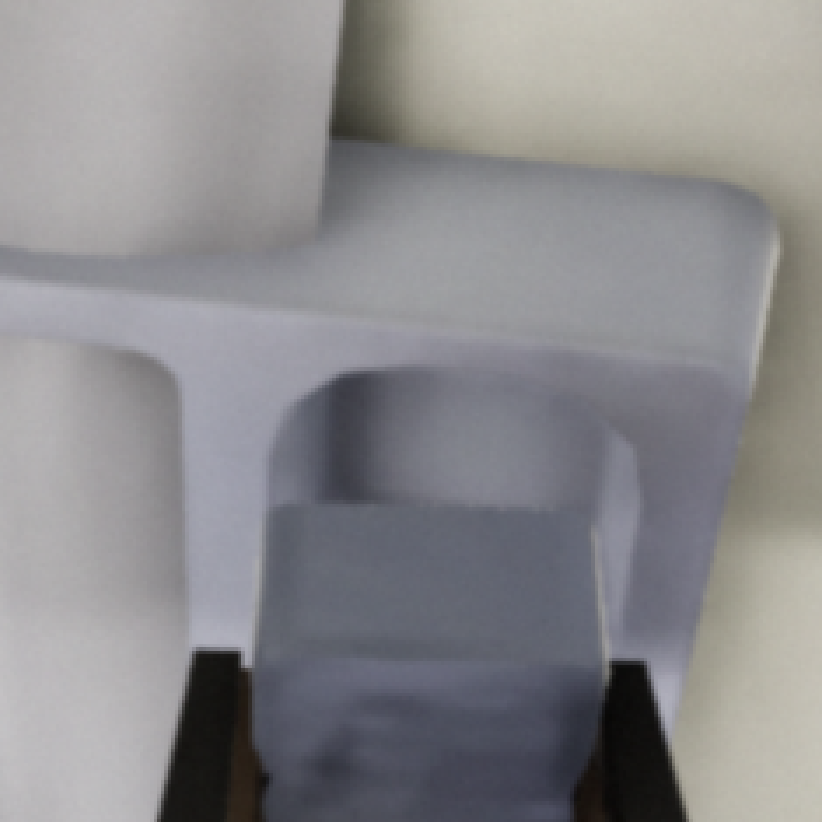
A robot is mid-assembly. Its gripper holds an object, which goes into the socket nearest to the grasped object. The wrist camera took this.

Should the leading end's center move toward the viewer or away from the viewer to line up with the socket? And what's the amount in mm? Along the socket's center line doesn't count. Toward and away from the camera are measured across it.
Away, 16.7 mm

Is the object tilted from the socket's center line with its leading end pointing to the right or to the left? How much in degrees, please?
Left, 7.8°

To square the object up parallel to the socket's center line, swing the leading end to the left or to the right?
Right

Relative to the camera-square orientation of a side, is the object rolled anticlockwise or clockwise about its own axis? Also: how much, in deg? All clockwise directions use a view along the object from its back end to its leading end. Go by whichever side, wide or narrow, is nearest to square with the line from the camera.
Clockwise, 3.7°

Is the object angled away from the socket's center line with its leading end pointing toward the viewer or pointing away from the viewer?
Toward

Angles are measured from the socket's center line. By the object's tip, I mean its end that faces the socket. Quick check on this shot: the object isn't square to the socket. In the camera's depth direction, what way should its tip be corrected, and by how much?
Away from the camera, 4.5°
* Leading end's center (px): (418, 614)
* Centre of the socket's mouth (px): (449, 538)
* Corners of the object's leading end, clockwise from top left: (261, 487), (596, 496), (555, 725), (263, 717)
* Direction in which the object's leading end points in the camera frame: [0.01, -0.74, 0.67]
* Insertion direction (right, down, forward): [0.14, -0.67, 0.73]
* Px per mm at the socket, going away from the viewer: 7.0
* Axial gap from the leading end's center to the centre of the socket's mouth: 27.6 mm
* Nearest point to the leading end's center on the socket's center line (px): (419, 740)
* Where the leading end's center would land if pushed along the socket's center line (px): (451, 413)
